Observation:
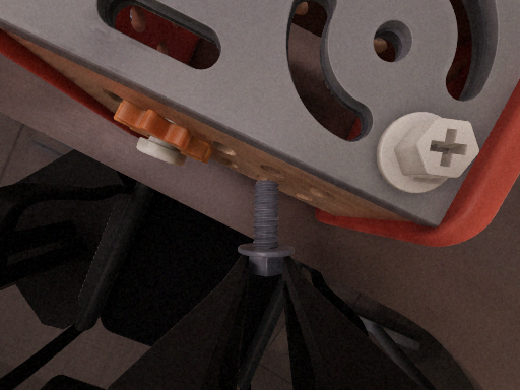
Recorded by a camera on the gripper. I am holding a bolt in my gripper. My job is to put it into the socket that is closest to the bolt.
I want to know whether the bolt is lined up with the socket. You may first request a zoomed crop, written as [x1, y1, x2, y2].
[180, 140, 320, 280]
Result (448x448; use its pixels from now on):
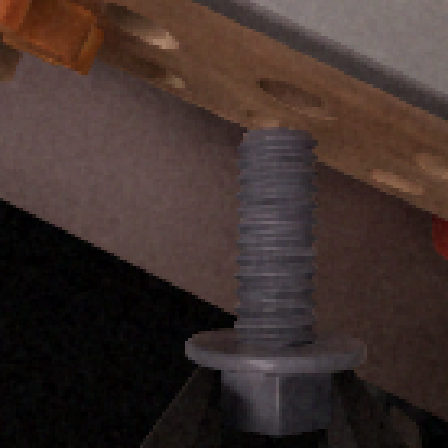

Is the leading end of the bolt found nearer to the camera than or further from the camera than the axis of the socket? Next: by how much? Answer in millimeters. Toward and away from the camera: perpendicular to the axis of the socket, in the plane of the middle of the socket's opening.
Unclear from this view: somewhere between 7 mm nearer and 4 mm further. A closer look or another angle would help.

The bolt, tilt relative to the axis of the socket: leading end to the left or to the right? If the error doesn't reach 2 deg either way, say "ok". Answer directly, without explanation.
Left

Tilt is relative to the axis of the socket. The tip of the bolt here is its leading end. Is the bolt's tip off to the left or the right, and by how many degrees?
The left, 23°
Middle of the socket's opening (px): (297, 99)
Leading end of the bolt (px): (280, 134)
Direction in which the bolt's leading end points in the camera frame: [0.02, -0.99, 0.13]
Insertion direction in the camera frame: [0.41, -0.91, 0.11]
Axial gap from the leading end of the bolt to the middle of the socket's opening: 9 mm
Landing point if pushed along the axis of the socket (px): (298, 95)
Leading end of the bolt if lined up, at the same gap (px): (280, 138)
